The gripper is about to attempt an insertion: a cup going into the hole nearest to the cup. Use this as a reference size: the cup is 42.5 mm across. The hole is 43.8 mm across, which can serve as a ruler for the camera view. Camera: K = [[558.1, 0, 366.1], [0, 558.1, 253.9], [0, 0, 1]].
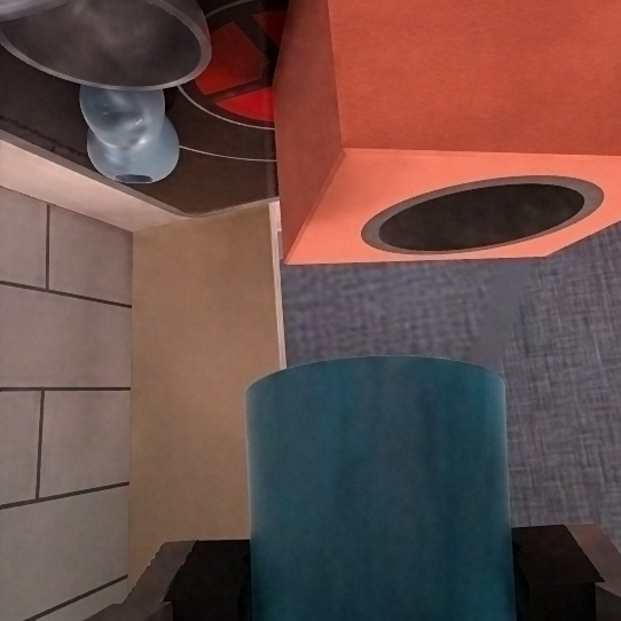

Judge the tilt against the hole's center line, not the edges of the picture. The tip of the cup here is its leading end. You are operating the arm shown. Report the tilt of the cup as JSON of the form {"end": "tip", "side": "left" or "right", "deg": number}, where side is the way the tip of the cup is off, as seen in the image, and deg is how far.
{"end": "tip", "side": "right", "deg": 2}
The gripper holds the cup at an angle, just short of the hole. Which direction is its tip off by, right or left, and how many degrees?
Right, 2 degrees
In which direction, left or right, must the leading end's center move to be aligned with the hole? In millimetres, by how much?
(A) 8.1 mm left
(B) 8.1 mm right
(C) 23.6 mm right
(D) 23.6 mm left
C
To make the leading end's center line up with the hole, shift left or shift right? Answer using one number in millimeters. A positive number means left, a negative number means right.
-23.6
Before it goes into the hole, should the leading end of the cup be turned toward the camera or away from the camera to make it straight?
toward
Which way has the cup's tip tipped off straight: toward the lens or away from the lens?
Away from the lens, by 14°.
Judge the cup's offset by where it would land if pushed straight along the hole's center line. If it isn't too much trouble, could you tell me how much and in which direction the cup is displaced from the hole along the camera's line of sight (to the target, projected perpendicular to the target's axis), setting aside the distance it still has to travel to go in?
23.1 mm toward the camera
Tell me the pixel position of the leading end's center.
[374, 394]
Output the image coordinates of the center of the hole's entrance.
[478, 222]
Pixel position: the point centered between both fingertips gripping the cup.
[381, 571]
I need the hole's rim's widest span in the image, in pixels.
208
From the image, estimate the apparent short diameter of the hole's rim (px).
58
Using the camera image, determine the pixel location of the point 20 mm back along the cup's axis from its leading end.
[380, 527]
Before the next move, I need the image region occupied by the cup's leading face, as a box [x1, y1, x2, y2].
[244, 354, 504, 420]
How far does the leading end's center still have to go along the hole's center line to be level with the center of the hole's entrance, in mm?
33.8 mm
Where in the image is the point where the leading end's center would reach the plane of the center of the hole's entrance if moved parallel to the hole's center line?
[354, 203]
